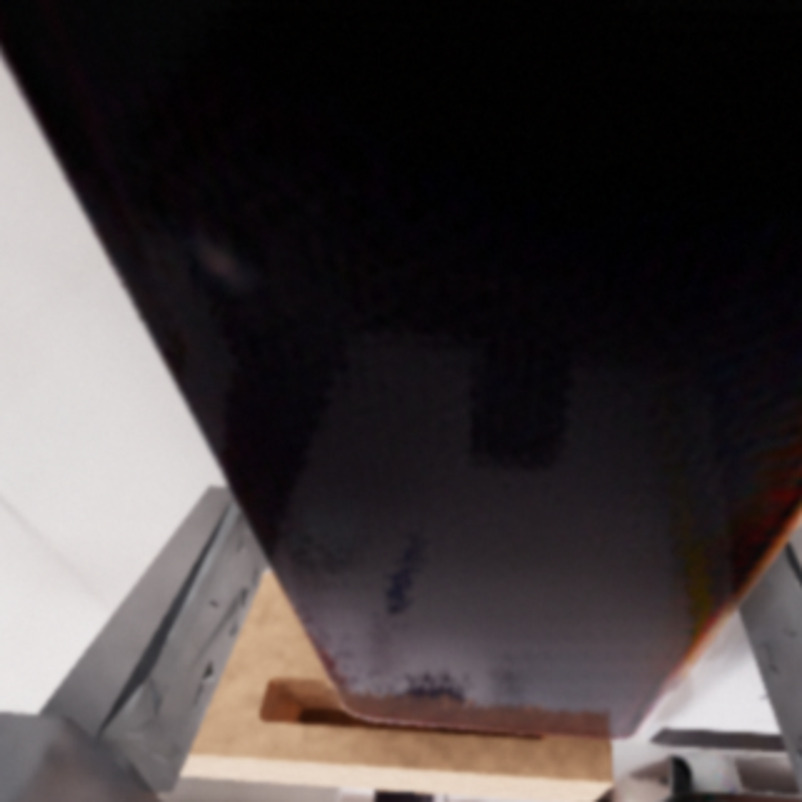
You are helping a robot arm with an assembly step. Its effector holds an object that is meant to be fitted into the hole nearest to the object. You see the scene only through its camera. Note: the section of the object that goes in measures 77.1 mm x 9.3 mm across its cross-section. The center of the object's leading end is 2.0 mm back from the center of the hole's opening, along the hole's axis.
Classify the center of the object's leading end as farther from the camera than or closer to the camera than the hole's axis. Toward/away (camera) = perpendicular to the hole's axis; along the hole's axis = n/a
closer
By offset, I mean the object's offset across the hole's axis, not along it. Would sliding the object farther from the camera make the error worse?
No
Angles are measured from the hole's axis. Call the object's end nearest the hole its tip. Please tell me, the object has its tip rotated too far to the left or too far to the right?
Too far to the left.
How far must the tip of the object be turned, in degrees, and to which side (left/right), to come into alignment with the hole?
2 degrees, right
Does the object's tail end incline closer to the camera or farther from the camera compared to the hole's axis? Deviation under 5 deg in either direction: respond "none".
none
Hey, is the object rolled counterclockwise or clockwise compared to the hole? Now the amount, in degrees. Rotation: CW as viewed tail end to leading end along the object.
1 deg clockwise
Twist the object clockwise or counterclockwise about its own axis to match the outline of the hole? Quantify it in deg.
1 deg counterclockwise
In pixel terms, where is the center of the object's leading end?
[493, 717]
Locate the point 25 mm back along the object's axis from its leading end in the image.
[496, 680]
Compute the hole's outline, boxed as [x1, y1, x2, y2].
[256, 676, 550, 740]
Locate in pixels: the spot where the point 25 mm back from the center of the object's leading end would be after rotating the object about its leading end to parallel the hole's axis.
[493, 688]
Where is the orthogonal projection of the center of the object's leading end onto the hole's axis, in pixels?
[404, 705]
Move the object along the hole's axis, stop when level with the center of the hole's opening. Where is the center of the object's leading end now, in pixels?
[493, 719]
